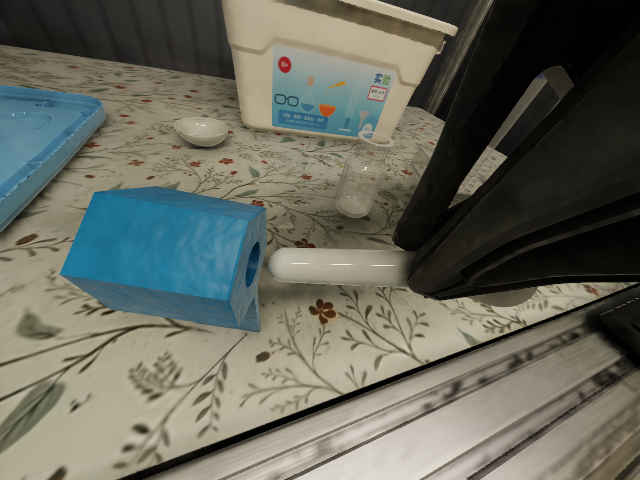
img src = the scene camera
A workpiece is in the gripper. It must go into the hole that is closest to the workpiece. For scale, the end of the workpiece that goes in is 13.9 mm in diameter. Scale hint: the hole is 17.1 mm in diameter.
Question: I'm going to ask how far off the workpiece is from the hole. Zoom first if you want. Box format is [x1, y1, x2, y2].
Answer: [240, 170, 450, 380]
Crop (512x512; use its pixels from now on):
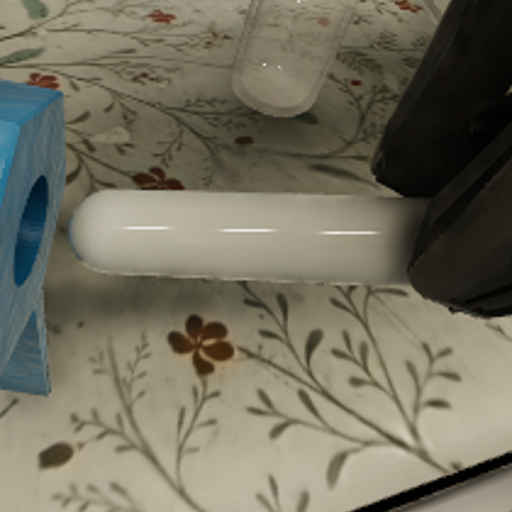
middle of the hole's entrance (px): (32, 230)
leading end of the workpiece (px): (69, 229)
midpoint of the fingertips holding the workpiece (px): (418, 225)
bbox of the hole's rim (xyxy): [13, 175, 48, 286]
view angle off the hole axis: 78°
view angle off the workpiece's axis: 78°
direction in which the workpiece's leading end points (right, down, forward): [-1.00, -0.04, -0.03]
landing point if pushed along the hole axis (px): (36, 223)
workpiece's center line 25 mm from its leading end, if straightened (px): (223, 256)

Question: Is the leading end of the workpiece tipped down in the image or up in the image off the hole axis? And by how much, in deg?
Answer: 8° down

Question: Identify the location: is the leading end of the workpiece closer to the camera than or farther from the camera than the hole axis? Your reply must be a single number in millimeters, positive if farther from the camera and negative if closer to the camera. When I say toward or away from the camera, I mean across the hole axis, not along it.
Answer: 2.1

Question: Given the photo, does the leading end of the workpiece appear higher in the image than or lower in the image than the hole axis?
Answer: higher

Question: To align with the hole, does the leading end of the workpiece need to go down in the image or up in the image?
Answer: down

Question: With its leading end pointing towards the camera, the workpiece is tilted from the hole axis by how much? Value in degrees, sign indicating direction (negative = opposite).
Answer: -4

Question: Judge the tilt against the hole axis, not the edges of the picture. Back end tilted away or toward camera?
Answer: toward
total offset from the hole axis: 2.4 mm
